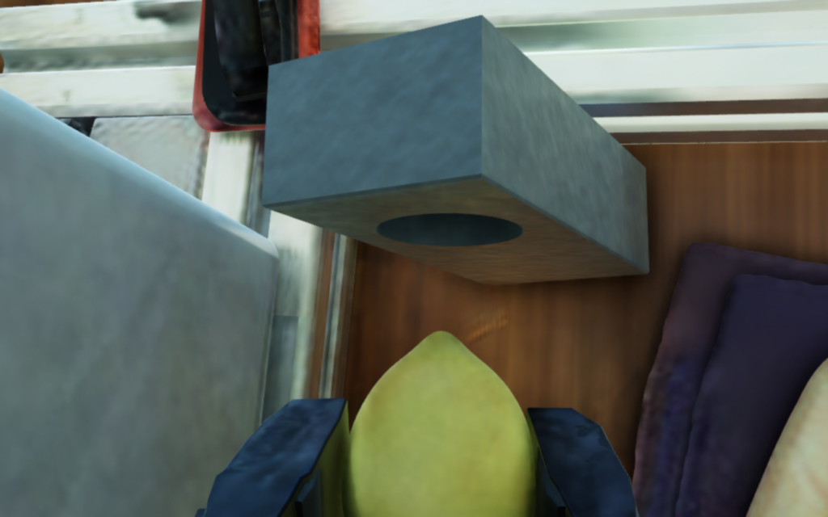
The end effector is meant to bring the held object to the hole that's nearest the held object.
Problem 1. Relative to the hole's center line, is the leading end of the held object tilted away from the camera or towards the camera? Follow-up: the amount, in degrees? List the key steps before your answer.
If it were straight, the held object would be seen about 84° from end-on
It's seen about 71° from end-on
Its rear end leans 84 - 71 = 13° towards the camera, so its leading end points away from the camera
Final answer: 13° away
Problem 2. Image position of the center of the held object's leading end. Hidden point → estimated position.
(441, 331)
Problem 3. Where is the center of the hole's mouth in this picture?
(450, 231)
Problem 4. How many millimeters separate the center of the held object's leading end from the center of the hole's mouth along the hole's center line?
23.1 mm
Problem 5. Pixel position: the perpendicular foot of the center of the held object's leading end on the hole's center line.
(449, 332)
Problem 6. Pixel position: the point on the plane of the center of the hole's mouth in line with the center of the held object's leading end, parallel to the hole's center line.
(442, 230)
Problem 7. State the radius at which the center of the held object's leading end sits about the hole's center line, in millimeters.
1.8
